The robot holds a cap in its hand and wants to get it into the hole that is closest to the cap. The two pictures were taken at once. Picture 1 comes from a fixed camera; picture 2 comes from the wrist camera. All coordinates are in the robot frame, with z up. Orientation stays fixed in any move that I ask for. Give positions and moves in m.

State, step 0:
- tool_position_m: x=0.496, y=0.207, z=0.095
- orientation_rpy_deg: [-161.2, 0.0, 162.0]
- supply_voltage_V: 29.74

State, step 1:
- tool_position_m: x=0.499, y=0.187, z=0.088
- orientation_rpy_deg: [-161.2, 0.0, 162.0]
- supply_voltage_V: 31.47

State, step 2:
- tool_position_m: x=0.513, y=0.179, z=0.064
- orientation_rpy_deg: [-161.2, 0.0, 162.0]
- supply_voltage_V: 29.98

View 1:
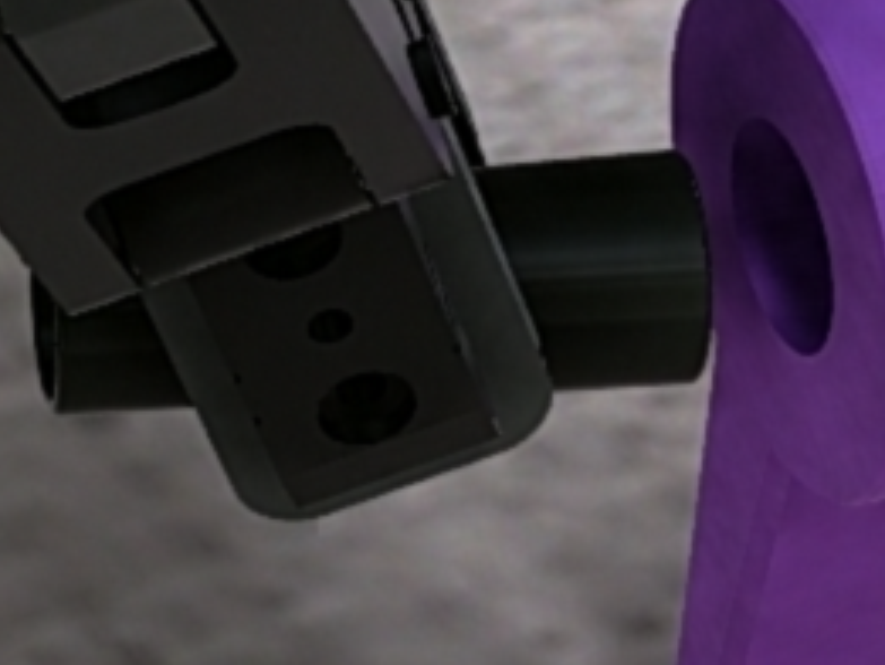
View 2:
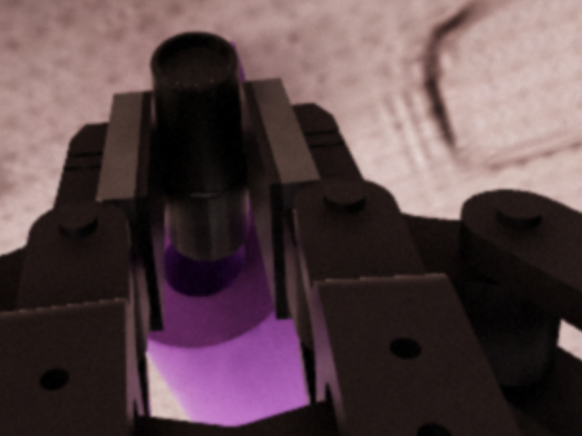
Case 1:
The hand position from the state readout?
x=0.513, y=0.179, z=0.064
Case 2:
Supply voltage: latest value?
29.98 V
